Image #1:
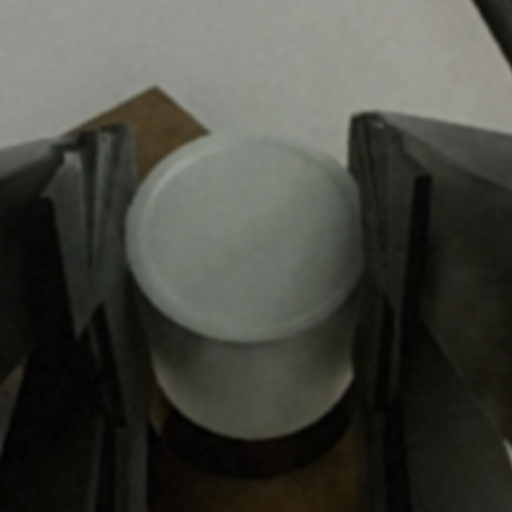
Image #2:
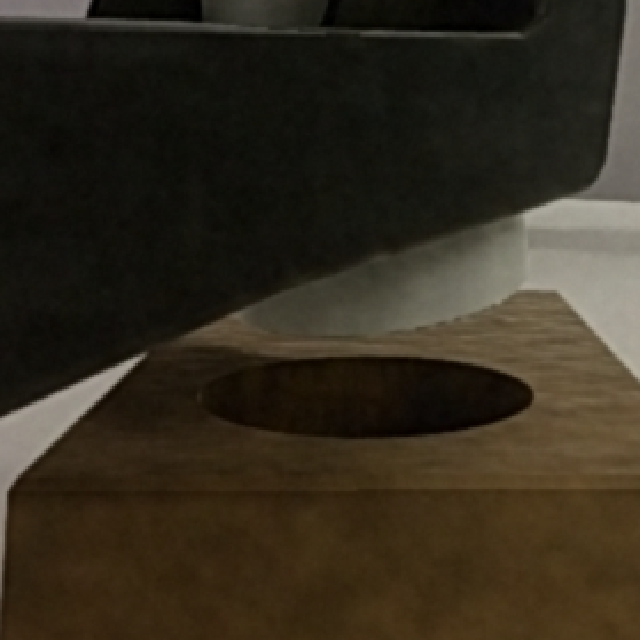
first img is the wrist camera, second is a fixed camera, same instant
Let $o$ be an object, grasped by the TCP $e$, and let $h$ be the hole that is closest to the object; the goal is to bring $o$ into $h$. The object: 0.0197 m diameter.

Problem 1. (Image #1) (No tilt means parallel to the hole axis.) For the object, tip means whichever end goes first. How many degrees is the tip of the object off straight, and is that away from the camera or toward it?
11°, away from the camera
